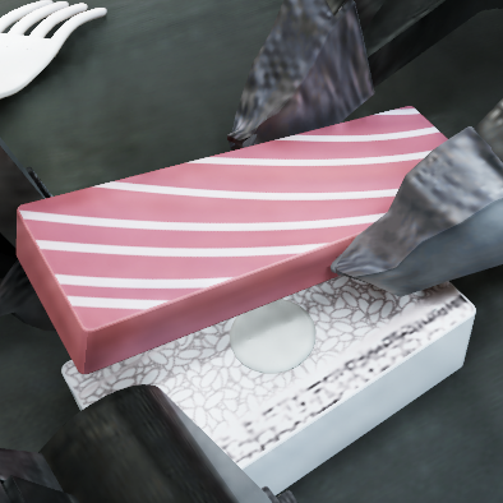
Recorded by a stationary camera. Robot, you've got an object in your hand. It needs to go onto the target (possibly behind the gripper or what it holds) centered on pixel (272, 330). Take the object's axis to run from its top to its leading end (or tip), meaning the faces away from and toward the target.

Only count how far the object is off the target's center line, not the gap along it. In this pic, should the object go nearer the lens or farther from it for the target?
Nearer

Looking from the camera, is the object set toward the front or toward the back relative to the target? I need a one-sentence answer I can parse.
It is set toward the back.

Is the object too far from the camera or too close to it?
Too far from the camera, by 4.4 mm.

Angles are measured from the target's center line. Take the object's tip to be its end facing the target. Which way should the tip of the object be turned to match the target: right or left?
Right

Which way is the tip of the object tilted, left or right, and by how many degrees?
Left, 13 degrees

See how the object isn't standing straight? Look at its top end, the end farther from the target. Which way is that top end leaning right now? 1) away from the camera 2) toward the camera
1

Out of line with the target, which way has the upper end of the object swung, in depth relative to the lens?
Away from the lens

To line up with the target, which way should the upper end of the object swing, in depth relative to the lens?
Toward the lens

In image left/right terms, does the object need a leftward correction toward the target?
Yes
